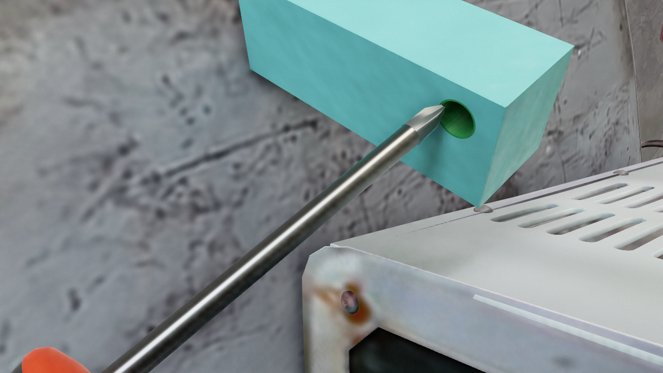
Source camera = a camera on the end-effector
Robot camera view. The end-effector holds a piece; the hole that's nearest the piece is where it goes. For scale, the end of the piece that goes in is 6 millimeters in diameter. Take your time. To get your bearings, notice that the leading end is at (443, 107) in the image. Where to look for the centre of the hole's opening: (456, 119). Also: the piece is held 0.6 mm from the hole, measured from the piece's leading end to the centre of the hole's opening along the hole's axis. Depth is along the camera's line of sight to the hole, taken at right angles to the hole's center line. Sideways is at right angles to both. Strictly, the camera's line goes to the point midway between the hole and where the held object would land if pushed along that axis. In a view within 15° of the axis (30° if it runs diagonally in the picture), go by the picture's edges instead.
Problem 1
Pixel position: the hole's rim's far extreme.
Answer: (445, 127)

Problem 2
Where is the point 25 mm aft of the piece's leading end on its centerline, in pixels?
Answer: (372, 166)

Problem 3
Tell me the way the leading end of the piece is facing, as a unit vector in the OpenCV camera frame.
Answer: [0.73, -0.59, 0.35]

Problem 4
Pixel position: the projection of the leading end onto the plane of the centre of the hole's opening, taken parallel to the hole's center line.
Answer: (444, 106)

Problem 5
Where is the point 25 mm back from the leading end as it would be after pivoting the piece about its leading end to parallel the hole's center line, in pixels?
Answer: (377, 161)

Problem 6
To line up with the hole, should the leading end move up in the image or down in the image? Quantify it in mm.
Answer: 4.2 mm down

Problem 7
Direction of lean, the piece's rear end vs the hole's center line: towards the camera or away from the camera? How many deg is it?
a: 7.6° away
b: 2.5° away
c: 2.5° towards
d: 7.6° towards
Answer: a

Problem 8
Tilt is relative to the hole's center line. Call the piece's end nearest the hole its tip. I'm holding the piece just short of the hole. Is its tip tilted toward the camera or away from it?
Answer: Toward the camera.

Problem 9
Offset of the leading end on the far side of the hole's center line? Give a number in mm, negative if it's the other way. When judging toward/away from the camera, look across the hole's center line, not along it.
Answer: +0.1

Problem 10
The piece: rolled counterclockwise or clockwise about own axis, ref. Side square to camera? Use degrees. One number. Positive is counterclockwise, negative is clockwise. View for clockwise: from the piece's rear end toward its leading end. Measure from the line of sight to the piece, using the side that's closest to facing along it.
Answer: +31.1

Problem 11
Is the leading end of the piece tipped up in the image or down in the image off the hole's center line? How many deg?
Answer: 0.3° up
